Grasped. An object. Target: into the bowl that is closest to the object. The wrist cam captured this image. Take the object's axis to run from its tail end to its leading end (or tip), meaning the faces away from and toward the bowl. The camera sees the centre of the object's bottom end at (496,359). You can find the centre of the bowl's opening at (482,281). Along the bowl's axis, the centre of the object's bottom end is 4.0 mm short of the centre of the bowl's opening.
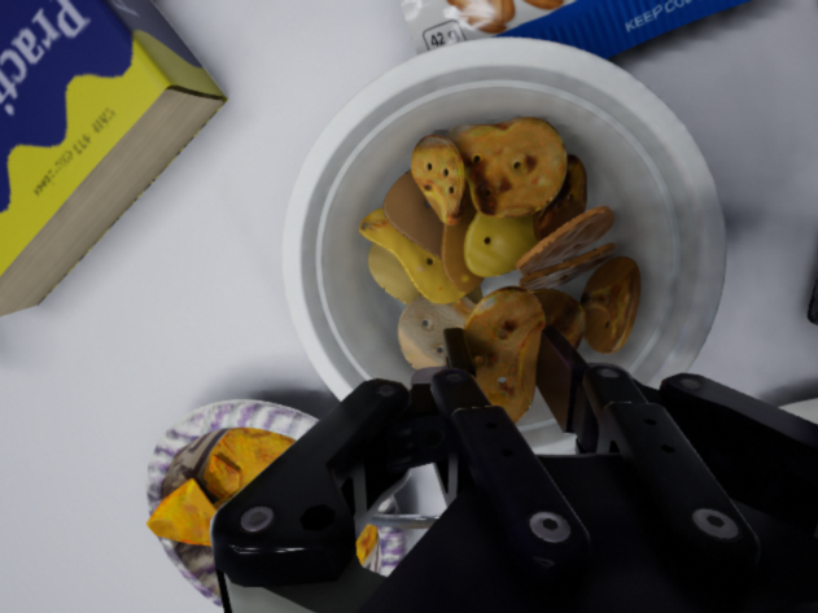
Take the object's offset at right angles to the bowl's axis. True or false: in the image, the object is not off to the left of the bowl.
True

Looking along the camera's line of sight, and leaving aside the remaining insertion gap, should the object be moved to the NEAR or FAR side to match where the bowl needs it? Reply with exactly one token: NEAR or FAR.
NEAR

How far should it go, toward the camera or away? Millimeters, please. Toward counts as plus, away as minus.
+28 mm

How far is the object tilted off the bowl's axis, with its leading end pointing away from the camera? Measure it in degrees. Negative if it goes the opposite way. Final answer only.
-5

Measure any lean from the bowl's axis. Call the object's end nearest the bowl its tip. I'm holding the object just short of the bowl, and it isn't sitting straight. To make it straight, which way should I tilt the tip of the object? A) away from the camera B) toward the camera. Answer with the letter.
A

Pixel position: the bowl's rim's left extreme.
(298,264)

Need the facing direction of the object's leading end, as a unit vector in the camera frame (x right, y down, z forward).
[0.09, -0.37, 0.93]

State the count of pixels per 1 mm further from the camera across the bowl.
2.7

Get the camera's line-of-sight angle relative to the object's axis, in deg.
28

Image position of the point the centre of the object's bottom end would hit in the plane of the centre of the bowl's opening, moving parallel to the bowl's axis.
(496,354)
